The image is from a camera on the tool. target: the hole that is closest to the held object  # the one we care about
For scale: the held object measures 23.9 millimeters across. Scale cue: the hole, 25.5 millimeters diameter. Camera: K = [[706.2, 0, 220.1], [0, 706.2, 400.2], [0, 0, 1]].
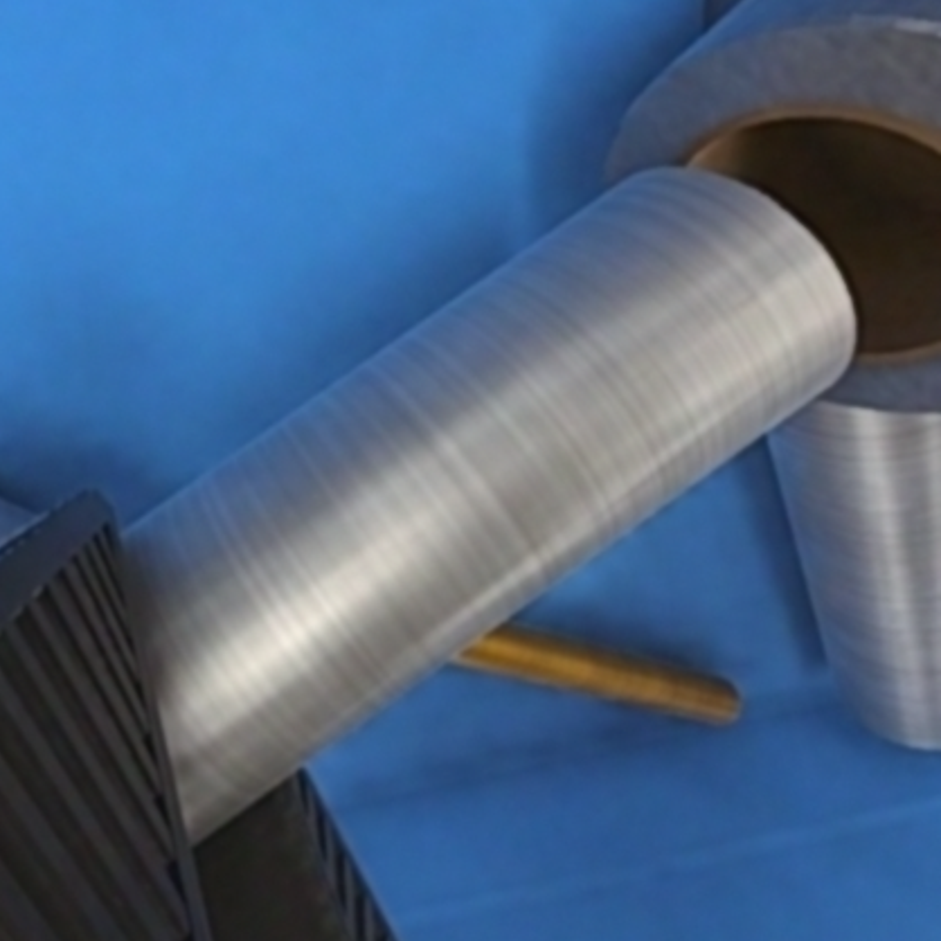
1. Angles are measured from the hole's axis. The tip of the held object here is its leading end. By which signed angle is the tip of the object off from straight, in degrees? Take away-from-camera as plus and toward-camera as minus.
-5°
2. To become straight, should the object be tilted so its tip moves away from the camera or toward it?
It should be tilted so its tip moves away from the camera.
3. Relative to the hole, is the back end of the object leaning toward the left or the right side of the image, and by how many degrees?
Toward the left side, 9 degrees
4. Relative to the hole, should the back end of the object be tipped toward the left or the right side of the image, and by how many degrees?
Toward the right side, 9 degrees
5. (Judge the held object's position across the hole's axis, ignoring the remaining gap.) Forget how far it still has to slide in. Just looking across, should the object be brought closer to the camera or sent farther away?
farther away
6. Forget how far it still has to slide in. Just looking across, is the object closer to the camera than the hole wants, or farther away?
closer
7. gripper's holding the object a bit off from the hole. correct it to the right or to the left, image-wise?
to the right
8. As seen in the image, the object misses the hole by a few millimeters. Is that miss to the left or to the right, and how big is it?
To the left, 3.5 mm
